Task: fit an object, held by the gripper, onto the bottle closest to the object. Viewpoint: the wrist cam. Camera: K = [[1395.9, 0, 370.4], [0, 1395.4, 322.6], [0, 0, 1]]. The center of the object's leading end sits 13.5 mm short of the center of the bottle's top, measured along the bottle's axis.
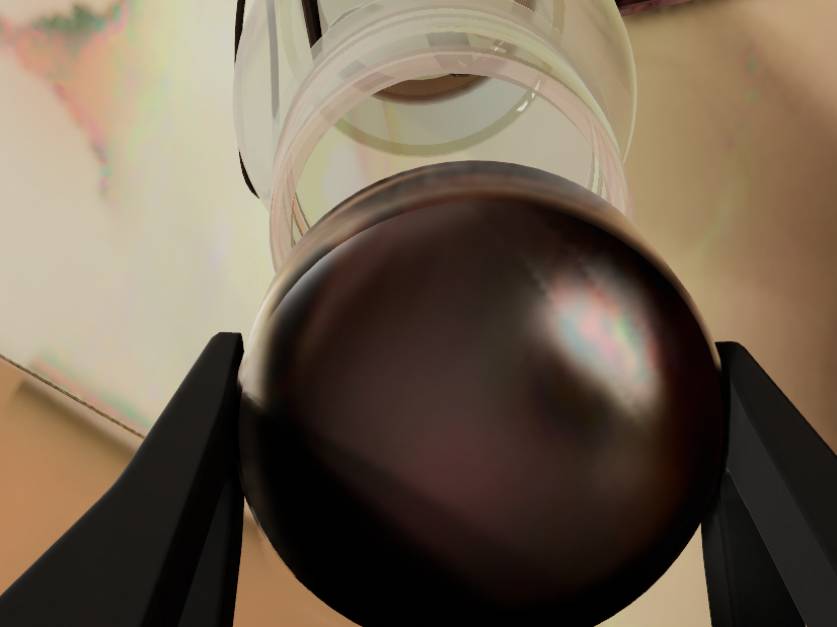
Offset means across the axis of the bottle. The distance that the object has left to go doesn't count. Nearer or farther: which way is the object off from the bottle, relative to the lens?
Farther

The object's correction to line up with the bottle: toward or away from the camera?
Toward

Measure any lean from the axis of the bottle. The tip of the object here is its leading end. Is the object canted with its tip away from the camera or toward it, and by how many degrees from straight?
Tip away from the camera, 4°

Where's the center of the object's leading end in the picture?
[471, 378]

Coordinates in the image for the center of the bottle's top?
[451, 235]

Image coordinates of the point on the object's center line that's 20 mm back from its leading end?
[479, 438]

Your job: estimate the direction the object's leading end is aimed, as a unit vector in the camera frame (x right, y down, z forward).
[0.02, -0.28, 0.96]

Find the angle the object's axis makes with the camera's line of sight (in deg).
19°

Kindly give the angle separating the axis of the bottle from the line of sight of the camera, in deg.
17°

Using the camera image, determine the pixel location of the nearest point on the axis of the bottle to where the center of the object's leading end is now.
[456, 269]

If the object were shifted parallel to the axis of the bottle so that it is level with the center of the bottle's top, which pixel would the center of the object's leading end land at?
[465, 338]

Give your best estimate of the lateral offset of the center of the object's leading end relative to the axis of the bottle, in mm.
14.2 mm

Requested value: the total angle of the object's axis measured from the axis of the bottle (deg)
4°
